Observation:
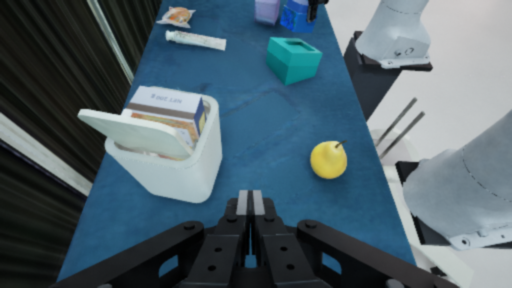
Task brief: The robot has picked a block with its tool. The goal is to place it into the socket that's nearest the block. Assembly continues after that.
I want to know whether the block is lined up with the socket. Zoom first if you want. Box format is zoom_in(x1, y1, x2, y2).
zoom_in(230, 0, 330, 100)
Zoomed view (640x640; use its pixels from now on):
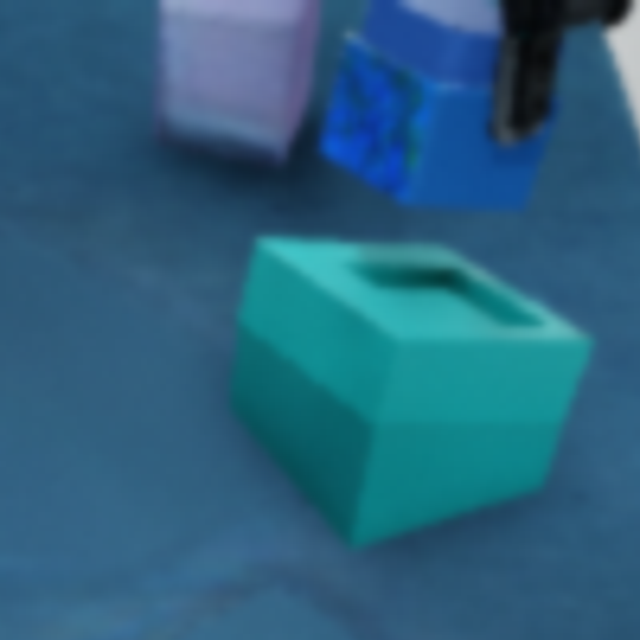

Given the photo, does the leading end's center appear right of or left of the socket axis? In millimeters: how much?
Unclear from this view: probably between 28 mm left and 16 mm left. I'd look again from closer, or from another side.

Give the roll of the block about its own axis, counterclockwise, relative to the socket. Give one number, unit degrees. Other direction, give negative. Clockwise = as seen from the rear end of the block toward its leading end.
+0.8

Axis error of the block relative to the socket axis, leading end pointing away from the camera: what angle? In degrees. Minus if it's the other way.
+1.1
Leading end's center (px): (421, 180)
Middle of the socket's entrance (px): (443, 294)
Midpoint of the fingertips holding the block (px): (459, 104)
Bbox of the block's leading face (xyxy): [315, 149, 528, 211]
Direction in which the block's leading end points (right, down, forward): [-0.20, 0.74, 0.64]
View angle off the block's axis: 77.0 degrees

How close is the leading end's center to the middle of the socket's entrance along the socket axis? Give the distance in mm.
Hard to tell at this size: roughly 11 to 81 mm. A closer look would settle it.
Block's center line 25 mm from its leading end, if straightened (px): (440, 114)
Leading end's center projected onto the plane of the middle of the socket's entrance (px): (395, 269)
